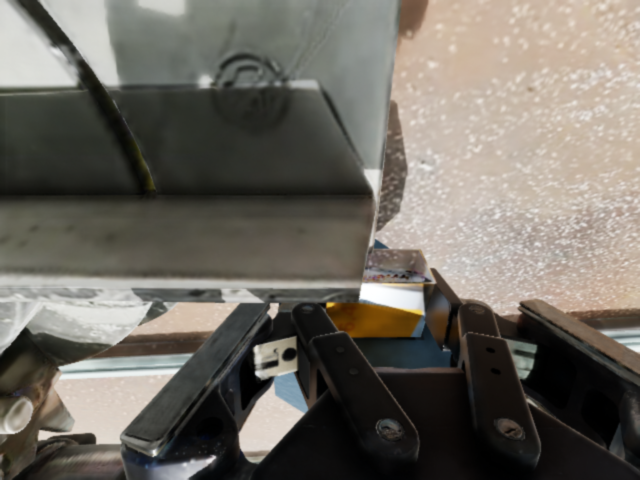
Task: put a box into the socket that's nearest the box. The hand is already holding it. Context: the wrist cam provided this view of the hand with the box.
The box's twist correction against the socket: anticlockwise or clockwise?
The twist correction is clockwise.
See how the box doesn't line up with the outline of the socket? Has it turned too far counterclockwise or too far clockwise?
counterclockwise
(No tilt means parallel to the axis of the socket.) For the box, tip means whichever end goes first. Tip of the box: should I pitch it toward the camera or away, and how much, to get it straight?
Away, 3°
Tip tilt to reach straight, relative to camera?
3° away from the camera.
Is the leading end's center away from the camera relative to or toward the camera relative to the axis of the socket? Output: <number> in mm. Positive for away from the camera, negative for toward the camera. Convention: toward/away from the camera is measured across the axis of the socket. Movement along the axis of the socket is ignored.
-2.6
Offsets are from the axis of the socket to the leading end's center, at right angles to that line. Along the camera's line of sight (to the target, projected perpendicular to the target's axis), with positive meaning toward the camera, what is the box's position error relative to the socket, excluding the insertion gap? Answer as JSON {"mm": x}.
{"mm": 2.6}
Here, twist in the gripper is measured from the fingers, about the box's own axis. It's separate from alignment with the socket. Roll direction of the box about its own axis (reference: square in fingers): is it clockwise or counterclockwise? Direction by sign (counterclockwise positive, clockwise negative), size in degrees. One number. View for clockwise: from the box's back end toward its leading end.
+2
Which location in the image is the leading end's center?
(367, 317)
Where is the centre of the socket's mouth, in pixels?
(366, 314)
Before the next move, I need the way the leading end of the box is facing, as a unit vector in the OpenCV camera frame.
[-0.04, 0.82, 0.57]
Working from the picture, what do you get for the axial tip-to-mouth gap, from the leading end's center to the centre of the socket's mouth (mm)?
1.0
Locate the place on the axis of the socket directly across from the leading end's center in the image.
(366, 313)
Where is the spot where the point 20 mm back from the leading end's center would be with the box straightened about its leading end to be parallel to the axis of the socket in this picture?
(371, 289)
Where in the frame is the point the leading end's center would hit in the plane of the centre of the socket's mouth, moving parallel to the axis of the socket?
(366, 318)
